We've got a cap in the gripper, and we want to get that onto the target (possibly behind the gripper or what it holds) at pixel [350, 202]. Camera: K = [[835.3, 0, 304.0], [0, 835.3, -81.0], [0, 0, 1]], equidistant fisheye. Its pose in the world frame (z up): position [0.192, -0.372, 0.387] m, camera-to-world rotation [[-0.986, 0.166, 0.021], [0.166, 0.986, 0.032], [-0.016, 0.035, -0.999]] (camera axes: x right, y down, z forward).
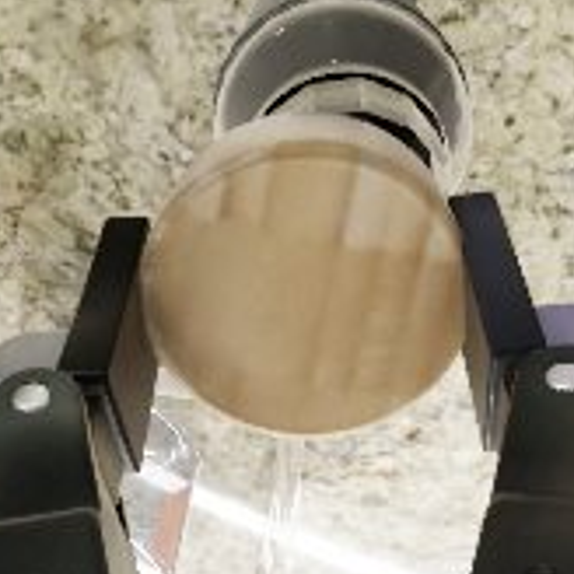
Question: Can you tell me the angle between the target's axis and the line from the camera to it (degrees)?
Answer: 21.6
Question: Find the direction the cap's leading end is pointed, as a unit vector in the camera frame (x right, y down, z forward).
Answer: [0.02, 0.02, 1.00]
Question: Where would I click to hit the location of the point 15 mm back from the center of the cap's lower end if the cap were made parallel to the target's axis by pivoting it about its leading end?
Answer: [307, 289]
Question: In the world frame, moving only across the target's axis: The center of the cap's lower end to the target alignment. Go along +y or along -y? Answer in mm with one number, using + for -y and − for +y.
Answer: -3.5
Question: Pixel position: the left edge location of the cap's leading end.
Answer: [164, 251]
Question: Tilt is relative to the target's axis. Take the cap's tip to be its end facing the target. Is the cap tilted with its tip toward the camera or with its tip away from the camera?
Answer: It's tilted 3.3° with its tip away from the camera.
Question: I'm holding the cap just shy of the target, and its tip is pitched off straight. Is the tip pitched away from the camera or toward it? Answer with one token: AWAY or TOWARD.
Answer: AWAY
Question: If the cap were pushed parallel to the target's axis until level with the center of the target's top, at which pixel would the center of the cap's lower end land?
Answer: [309, 193]
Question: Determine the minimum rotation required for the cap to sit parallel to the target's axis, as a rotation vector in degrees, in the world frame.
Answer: [-3, 0, 0]
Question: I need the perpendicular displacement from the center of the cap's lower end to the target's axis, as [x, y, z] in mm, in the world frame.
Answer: [-7.8, 3.5, 0.0]
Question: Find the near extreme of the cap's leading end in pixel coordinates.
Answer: [301, 110]
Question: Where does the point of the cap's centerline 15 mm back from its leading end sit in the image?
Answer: [306, 284]
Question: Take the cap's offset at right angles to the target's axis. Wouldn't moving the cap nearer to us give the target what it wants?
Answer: No
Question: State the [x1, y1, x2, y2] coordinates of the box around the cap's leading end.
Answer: [164, 111, 452, 372]
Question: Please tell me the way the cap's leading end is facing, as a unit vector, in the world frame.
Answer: [0.00, 0.06, -1.00]
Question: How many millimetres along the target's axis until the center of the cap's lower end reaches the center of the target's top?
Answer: 27.7 mm
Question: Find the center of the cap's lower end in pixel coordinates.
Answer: [308, 249]
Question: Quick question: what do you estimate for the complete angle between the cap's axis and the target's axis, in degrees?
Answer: 3.3
